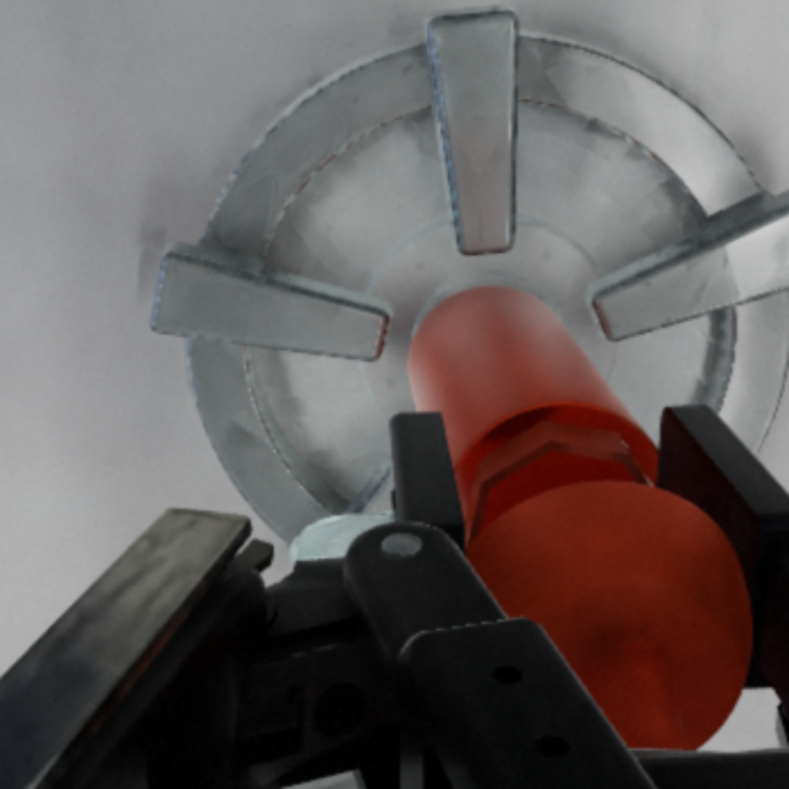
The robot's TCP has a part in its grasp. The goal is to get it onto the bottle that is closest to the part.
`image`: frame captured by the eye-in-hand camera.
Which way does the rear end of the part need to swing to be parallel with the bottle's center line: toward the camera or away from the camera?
toward

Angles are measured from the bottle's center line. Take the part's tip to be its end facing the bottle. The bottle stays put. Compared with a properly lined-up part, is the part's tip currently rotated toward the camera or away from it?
The tip is rotated 7° toward the camera.

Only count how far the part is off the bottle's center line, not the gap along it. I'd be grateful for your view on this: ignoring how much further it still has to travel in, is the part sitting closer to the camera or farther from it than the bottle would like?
closer

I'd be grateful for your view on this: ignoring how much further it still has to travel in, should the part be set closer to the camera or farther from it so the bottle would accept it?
farther

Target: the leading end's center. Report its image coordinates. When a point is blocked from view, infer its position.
(592, 608)

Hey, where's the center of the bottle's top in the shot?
(568, 534)

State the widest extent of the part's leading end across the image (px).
303 px

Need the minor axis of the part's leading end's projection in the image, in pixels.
243 px

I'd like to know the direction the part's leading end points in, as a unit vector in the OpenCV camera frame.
[-0.03, -0.38, 0.92]

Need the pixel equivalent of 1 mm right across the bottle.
7.0

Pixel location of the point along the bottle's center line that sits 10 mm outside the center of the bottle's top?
(579, 569)

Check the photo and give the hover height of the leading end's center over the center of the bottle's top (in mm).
30 mm

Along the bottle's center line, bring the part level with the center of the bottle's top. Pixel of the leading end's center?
(555, 496)

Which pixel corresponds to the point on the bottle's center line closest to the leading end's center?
(607, 653)
